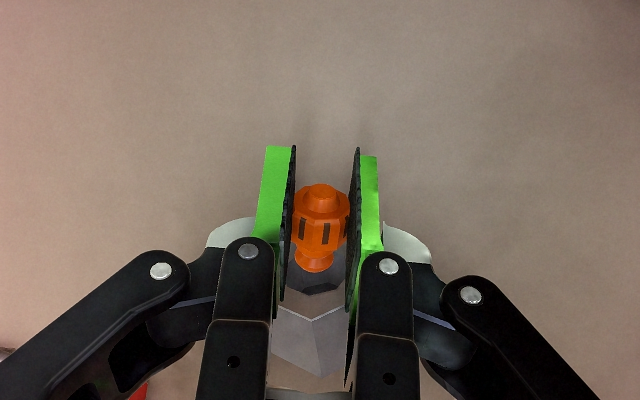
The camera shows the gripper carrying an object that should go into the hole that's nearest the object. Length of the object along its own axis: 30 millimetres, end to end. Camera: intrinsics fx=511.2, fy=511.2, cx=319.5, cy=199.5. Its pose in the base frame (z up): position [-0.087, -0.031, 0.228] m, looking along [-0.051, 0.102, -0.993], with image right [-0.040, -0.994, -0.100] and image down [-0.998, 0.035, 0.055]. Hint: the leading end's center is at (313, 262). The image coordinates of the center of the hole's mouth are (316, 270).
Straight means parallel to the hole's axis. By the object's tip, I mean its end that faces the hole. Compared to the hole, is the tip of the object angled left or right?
Left.
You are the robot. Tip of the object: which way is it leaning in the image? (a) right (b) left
b
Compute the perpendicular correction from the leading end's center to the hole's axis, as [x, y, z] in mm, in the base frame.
[1.7, 0.1, -2.7]
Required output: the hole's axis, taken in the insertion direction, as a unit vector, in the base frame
[-0.84, -0.03, -0.54]
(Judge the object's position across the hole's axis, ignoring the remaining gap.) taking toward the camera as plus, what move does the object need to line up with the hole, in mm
-3 mm
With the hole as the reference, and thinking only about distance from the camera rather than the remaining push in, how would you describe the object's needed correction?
Further from the camera
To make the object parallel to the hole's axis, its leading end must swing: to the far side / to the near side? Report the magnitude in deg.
3° to the near side
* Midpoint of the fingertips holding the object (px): (323, 182)
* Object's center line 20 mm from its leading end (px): (319, 216)
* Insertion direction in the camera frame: [0.12, 0.81, 0.58]
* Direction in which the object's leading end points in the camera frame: [-0.10, 0.80, 0.59]
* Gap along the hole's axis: 7 mm
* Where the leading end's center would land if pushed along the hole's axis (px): (315, 276)
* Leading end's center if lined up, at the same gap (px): (313, 256)
